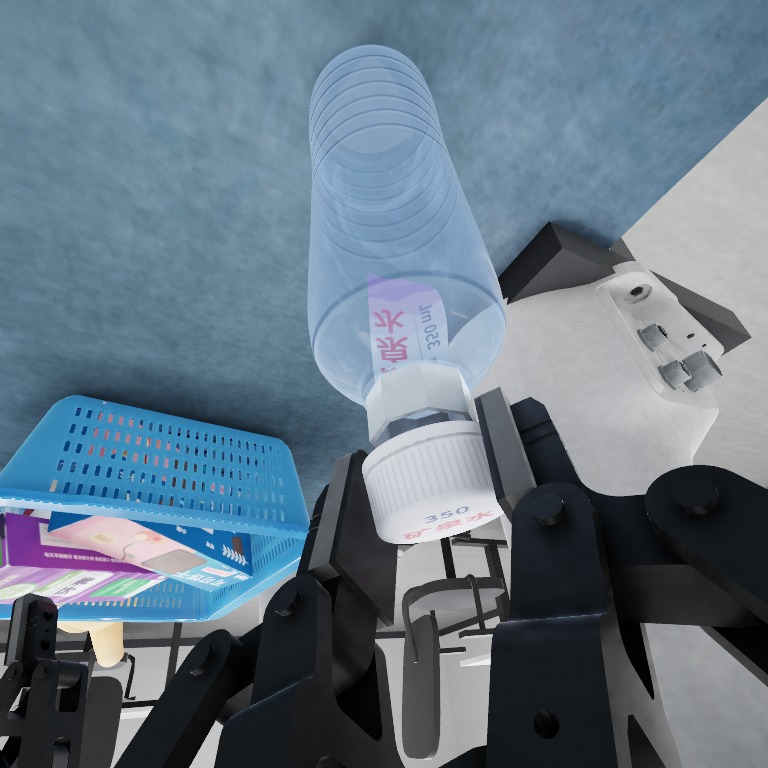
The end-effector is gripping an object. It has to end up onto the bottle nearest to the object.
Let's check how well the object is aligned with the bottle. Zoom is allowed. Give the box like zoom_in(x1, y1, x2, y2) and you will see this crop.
zoom_in(340, 350, 540, 550)
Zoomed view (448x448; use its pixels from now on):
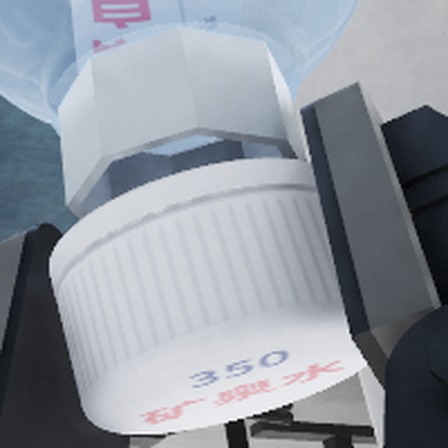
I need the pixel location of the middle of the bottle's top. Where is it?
(190,194)
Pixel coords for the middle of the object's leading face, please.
(196,233)
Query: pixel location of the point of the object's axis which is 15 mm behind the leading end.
(237,365)
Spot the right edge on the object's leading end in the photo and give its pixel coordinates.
(342,192)
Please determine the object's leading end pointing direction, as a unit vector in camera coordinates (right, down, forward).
[-0.23, -0.82, 0.52]
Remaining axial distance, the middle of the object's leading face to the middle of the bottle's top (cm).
0.49 cm
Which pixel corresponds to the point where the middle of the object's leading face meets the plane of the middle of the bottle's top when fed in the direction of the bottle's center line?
(189,194)
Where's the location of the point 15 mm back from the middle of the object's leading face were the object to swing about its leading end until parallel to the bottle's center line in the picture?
(218,365)
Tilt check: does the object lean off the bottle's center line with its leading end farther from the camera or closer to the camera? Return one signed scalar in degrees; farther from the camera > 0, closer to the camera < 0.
-5
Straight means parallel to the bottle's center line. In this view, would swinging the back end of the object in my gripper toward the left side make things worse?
No
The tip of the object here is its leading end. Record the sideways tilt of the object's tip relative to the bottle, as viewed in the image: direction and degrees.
Left, 7°
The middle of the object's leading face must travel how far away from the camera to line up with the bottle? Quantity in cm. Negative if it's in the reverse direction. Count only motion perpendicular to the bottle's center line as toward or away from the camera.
0.02
